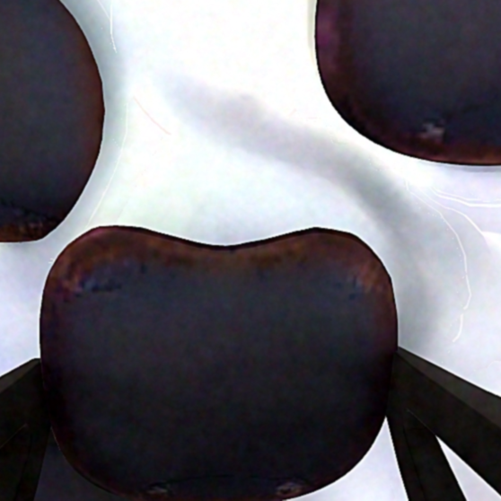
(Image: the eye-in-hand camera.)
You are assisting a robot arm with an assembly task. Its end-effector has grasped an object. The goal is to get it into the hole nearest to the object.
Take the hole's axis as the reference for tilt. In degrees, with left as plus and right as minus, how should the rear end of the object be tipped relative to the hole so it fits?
+11°

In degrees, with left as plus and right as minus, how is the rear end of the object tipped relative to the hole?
-11°

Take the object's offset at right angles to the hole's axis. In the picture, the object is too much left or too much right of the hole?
Too much left

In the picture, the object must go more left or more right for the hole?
More right

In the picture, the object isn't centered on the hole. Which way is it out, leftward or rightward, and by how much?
Leftward, 12 mm

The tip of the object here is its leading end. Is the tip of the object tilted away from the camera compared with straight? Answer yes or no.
no

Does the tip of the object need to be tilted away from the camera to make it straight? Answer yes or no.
yes

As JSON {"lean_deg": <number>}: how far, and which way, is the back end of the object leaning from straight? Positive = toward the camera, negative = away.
{"lean_deg": -3}
